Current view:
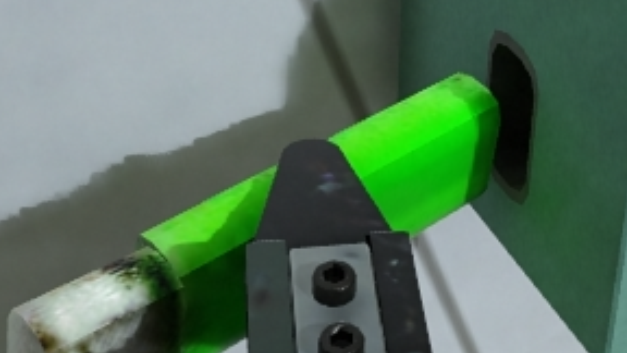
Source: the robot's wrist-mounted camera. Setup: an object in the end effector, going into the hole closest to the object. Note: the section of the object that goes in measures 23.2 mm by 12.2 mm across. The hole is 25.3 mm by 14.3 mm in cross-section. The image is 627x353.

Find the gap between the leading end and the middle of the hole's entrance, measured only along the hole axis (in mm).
5.6

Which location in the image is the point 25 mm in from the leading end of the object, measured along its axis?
[355, 195]

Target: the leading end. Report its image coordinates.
[469, 135]

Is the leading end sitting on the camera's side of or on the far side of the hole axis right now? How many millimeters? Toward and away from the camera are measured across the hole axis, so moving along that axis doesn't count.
5.0 mm to the far side

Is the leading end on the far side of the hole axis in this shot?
Yes

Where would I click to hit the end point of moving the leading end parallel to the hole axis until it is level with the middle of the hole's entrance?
[498, 128]

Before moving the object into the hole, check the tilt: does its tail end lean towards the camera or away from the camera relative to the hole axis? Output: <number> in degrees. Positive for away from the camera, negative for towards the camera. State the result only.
-13

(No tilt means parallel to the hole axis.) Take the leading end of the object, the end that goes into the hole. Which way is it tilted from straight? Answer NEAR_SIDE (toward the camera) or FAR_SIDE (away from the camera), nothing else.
FAR_SIDE

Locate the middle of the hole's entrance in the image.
[508, 117]

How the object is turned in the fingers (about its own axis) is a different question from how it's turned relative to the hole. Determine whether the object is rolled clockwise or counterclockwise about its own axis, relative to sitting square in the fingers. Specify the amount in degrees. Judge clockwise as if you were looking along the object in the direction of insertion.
6 degrees clockwise

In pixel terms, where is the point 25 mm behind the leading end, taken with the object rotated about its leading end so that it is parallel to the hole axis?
[331, 169]

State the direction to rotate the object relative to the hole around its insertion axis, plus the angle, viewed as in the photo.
counterclockwise, 8°

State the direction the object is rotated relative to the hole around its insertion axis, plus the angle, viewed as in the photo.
clockwise, 8°

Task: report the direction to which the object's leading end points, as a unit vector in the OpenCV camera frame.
[0.72, -0.30, 0.62]

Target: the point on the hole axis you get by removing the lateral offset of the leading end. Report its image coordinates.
[479, 124]
